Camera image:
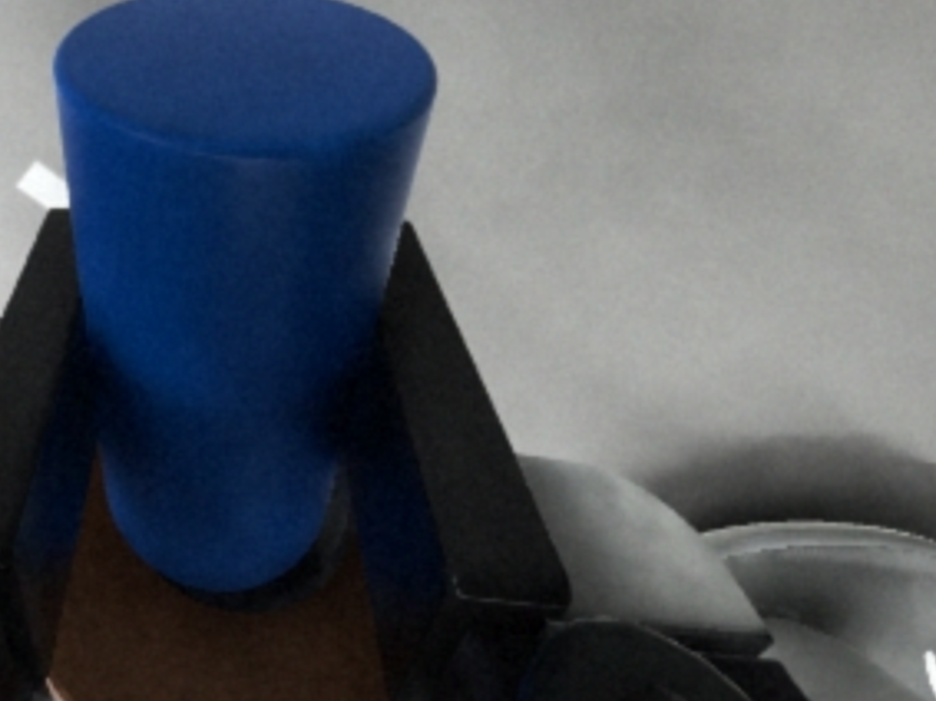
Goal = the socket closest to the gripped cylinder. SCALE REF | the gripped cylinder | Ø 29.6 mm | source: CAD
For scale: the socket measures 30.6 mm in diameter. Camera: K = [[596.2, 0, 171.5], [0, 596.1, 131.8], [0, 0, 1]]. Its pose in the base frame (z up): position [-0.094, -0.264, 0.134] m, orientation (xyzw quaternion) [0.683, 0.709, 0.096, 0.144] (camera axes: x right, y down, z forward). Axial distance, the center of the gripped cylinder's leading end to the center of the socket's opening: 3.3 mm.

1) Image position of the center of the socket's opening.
[236, 465]
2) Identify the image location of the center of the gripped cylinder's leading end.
[215, 462]
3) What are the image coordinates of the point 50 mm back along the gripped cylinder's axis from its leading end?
[233, 153]
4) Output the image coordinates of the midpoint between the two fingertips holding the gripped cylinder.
[223, 276]
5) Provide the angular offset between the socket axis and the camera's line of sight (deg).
26 deg
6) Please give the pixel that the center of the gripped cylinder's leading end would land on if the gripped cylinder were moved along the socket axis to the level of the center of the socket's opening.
[214, 474]
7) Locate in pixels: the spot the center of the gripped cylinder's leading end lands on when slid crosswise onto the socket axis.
[238, 453]
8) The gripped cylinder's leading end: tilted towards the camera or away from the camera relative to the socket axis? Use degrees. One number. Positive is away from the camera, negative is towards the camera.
-3
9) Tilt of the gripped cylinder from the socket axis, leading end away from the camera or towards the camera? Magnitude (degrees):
towards, 3 deg
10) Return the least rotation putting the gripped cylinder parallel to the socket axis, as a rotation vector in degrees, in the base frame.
[0, 3, -1]
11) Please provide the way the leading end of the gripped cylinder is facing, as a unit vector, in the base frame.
[0.98, 0.01, -0.22]
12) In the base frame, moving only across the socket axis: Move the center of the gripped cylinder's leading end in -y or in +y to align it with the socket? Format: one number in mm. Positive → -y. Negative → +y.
-3.1
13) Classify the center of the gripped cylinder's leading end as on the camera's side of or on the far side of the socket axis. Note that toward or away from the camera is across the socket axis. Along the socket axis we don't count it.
camera's side
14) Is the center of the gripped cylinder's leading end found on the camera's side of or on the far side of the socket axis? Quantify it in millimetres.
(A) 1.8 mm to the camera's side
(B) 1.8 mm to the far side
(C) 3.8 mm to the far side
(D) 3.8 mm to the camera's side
A
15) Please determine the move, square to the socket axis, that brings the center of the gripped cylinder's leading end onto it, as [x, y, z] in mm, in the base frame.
[-0.4, 3.1, -1.4]
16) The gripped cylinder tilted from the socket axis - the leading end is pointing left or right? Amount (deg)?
right, 1 deg
